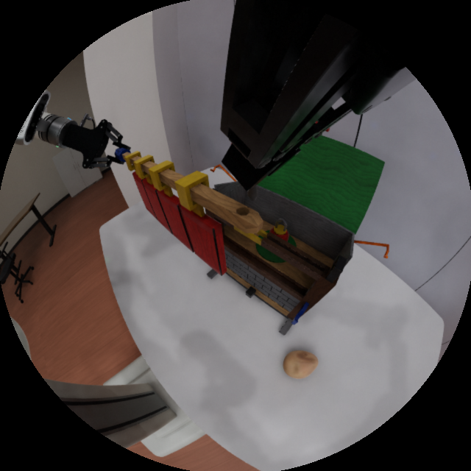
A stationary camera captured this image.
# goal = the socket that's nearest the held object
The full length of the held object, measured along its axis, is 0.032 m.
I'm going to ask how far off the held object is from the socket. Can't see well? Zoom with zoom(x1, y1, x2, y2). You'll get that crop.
zoom(200, 150, 300, 250)
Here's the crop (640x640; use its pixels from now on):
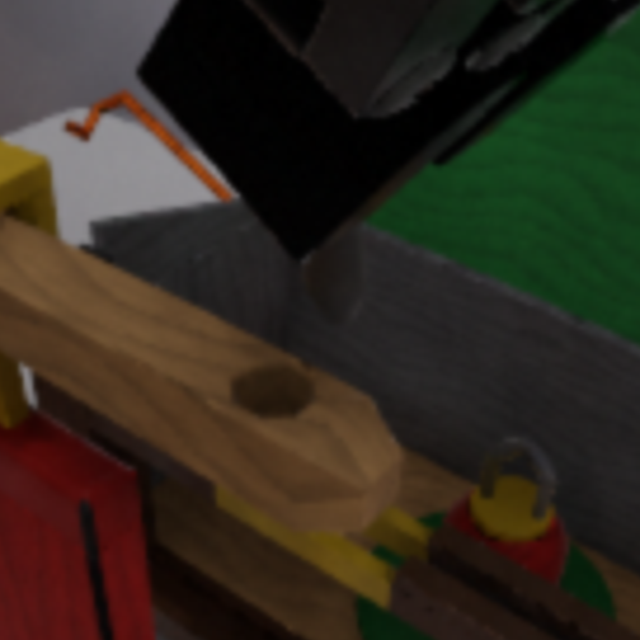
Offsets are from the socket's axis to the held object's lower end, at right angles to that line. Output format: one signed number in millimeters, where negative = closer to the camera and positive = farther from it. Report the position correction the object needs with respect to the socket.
-7.7
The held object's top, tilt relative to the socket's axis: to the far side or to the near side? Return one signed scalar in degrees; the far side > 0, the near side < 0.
3
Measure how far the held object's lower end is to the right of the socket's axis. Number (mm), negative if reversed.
5.3
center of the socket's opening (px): [273, 389]
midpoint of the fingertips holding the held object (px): [317, 114]
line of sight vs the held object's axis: 58°
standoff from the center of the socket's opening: 1.3 mm
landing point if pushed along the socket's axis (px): [340, 333]
